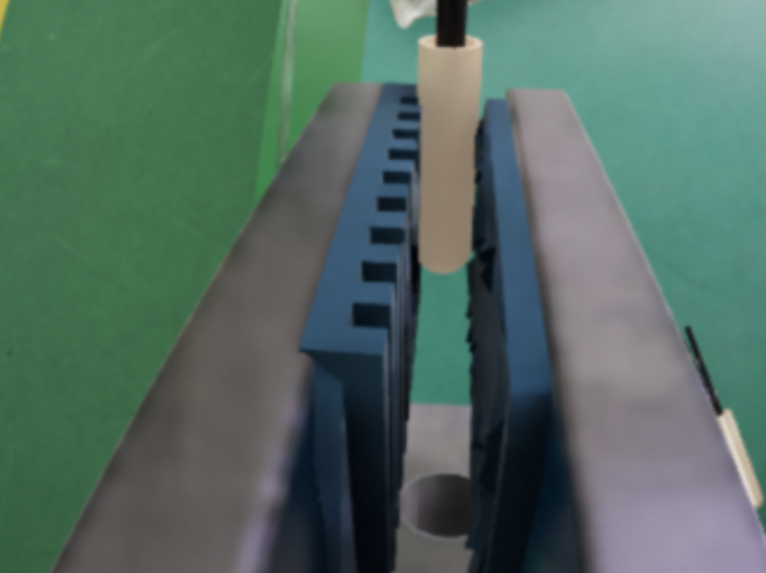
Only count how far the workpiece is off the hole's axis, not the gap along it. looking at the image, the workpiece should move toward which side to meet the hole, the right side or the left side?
the right side
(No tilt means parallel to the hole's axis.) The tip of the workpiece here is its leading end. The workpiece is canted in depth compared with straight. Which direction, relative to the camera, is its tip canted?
Away from the camera
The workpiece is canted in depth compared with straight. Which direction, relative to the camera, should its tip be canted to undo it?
Toward the camera
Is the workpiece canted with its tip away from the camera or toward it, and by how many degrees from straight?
Tip away from the camera, 6.2°
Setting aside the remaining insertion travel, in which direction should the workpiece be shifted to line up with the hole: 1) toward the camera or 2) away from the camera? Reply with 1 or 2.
1
